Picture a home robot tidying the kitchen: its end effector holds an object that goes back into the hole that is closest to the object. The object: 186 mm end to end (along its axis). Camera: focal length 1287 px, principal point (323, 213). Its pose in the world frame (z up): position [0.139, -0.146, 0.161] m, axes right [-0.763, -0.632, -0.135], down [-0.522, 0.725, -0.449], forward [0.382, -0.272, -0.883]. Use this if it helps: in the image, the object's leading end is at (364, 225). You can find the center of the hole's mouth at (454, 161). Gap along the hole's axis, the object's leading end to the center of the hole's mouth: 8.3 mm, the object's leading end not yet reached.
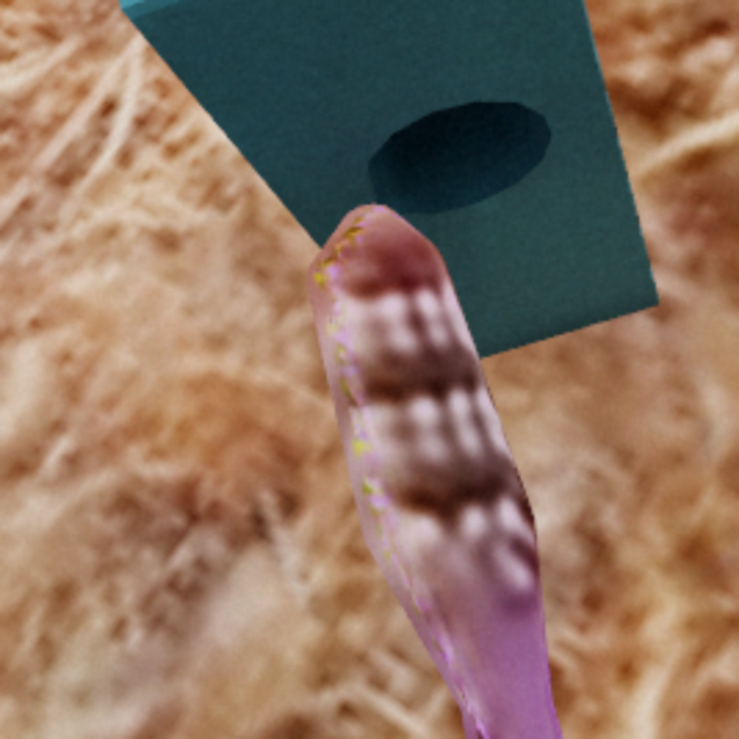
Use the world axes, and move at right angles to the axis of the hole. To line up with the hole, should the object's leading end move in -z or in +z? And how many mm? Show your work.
Move right ≈ 9.1 mm, along [-0.63, -0.77, 0.04]
Move away from the camera ≈ 8.2 mm, along [-0.03, -0.03, -1.00]
z: 9.1 × 0.04 + 8.2 × -1.0 = -7.8 mm
So: 7.8 mm -z
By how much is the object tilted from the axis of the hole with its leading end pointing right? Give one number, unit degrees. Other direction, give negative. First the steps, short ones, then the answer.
Leading end at (364, 225)
30 mm back along its center line: (452, 578)
If it were straight, that would be at (447, 579)
The difference has a component of 5.2 px right
At about 13.57 px/mm, that's 5.2 / 13.57 = 0.4 mm
Its rear end leans asin(0.4 / 30) = 1° that way, so its leading end points left
So: -1
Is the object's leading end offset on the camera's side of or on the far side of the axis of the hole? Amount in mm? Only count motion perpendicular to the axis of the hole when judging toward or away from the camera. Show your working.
Leading end at (364, 225), hole at (454, 161)
Gap along the axis ≈ 8.3 mm
Pushed straight in, it lands at (344, 143)
Its miss has a component of 45.2 px towards the camera
Scale that way ≈ 5.5 px/mm
Offset = 45.2 / 5.5 = 8.2 mm
So: 8.2 mm to the camera's side
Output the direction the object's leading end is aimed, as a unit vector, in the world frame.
[0.78, -0.62, 0.00]
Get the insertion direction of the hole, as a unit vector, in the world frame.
[0.77, -0.63, 0.00]
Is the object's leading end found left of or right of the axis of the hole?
Left
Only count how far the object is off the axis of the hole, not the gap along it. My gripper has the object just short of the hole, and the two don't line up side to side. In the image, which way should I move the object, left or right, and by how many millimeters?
Right, 9.1 mm
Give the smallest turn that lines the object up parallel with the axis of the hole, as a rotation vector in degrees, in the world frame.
[0, 0, -1]
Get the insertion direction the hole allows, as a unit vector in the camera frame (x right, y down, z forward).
[-0.19, -0.86, 0.47]
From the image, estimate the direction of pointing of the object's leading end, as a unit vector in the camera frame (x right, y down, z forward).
[-0.20, -0.86, 0.46]
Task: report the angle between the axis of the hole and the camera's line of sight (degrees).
61
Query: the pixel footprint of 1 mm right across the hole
10.8
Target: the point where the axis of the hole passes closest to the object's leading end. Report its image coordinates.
(476, 239)
